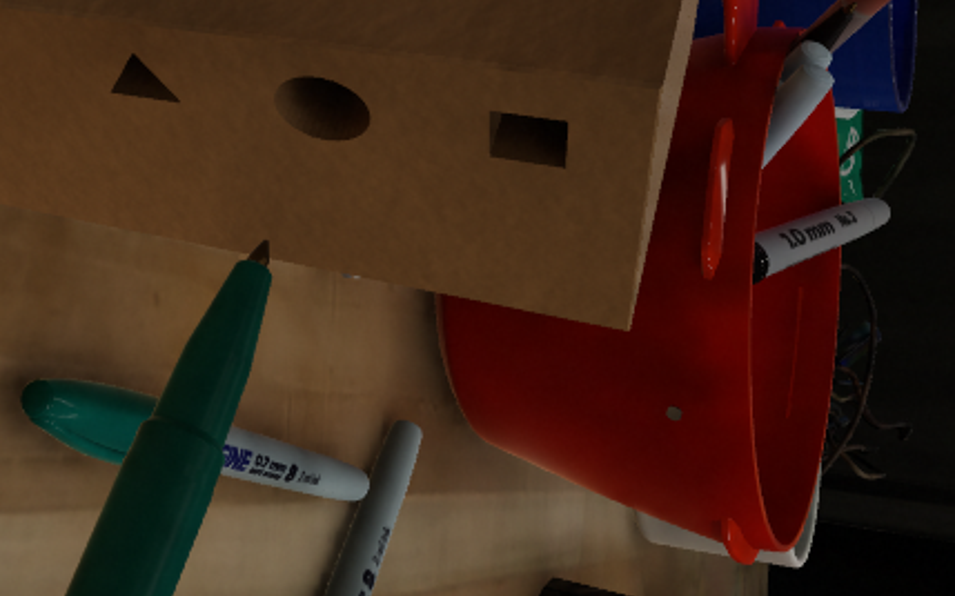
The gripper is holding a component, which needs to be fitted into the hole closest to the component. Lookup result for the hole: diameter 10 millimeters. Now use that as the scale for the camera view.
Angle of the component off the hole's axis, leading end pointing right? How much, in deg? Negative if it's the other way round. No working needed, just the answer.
1.3
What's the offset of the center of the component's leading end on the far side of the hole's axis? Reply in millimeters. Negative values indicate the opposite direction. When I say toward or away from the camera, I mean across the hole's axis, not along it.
-2
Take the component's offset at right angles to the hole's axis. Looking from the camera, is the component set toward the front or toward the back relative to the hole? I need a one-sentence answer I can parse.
It is set toward the front.
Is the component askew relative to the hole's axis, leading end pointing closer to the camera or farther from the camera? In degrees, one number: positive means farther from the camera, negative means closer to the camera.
-6.4
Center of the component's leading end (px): (266, 241)
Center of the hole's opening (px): (321, 109)
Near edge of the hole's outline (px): (332, 80)
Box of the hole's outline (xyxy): [274, 76, 370, 140]
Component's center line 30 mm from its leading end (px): (146, 529)
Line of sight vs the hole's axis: 52.8°
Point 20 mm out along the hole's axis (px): (261, 265)
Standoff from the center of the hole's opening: 19 mm
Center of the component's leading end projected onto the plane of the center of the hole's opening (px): (322, 95)
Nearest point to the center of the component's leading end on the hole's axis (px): (266, 253)
